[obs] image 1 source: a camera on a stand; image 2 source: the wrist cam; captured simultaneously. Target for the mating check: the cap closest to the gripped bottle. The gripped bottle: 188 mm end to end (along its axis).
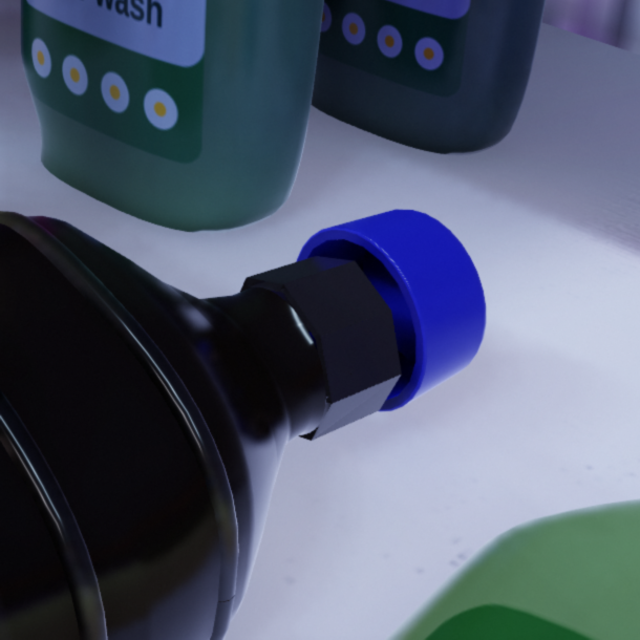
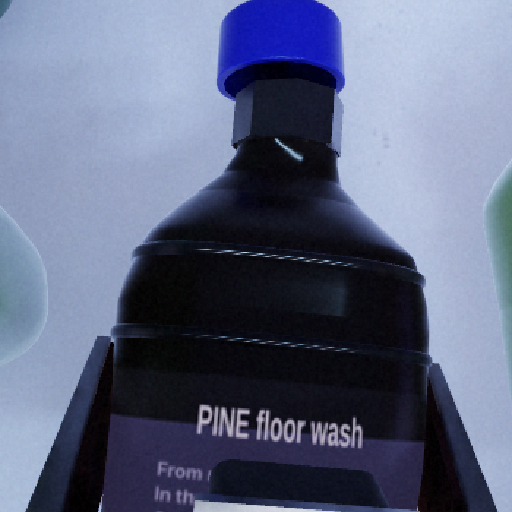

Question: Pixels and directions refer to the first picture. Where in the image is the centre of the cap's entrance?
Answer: [355, 321]
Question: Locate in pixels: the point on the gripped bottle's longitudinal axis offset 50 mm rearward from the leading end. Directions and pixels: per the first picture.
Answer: [48, 443]
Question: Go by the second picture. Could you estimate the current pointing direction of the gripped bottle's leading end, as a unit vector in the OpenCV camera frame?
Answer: [0.09, -0.98, 0.17]
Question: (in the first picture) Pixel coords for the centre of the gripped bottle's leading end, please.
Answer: [348, 332]
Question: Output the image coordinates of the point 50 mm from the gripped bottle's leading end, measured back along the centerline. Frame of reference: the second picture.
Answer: [273, 295]
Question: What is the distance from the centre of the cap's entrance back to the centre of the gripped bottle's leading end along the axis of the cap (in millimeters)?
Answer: 3.8 mm
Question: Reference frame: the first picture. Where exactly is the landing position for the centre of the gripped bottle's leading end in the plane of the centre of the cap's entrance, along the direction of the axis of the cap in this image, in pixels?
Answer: [365, 325]
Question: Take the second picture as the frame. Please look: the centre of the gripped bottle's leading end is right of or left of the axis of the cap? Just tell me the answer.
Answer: Right
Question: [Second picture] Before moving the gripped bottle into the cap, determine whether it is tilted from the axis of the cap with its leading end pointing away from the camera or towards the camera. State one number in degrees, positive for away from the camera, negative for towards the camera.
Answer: 0.3
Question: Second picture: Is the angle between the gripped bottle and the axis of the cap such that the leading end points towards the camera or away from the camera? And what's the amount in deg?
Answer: Away, 0.3°
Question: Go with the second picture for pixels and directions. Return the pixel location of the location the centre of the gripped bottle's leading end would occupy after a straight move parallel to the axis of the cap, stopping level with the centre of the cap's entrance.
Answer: [289, 85]
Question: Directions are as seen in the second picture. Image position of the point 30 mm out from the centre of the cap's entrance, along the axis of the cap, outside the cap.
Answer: [279, 200]
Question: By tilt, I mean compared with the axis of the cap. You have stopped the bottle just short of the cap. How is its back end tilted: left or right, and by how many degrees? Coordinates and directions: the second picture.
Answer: Left, 4.4°
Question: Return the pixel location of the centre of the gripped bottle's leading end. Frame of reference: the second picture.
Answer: [289, 99]
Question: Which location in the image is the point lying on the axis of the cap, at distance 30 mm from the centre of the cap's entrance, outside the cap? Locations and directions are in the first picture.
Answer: [204, 386]
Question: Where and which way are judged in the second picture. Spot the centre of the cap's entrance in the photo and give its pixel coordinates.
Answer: [280, 85]
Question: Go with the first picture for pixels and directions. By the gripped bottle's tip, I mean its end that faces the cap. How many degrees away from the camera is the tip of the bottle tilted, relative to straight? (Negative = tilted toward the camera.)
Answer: -3.3°
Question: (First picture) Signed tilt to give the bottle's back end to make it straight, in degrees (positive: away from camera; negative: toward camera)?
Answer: -3.3°
